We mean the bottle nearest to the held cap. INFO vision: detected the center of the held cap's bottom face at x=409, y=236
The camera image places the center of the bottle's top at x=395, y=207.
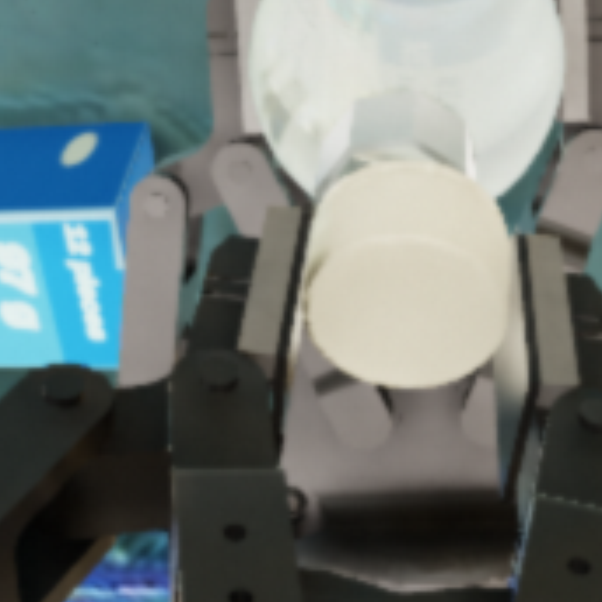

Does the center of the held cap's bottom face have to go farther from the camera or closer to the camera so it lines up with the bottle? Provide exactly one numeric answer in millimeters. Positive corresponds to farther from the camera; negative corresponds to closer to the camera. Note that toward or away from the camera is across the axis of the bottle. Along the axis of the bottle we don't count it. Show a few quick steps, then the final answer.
Leading end at x=409, y=236, bottle at x=395, y=207
Gap along the axis ≈ 2.6 mm
Pushed straight on, it lands at x=410, y=227
Its miss has a component of 18.9 px farther from the camera
Scale that way ≈ 5.4 px/mm
Offset = 18.9 / 5.4 = 3.5 mm
So: -3.5
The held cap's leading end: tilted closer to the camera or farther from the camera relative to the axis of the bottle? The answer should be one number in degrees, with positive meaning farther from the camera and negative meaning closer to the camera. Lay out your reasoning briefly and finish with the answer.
If it were straight, the held cap would be seen about 34° from end-on
It's seen about 39° from end-on
Its back end leans 39 - 34 = 5° farther from the camera, so its leading end points closer to the camera
So: -5
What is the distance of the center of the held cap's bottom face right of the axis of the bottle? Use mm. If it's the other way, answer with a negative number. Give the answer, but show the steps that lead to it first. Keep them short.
Leading end at x=409, y=236, bottle at x=395, y=207
Gap along the axis ≈ 2.6 mm
Pushed straight on, it lands at x=410, y=227
Its miss has a component of 16.1 px right
Scale that way ≈ 6.44 px/mm
Offset = 16.1 / 6.44 = 2.5 mm
So: 2.5
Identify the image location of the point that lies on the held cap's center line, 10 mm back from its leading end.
x=406, y=278
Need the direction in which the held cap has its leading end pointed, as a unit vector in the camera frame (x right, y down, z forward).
[0.04, -0.65, 0.76]
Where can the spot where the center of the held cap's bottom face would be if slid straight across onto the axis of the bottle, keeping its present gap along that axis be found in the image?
x=394, y=216
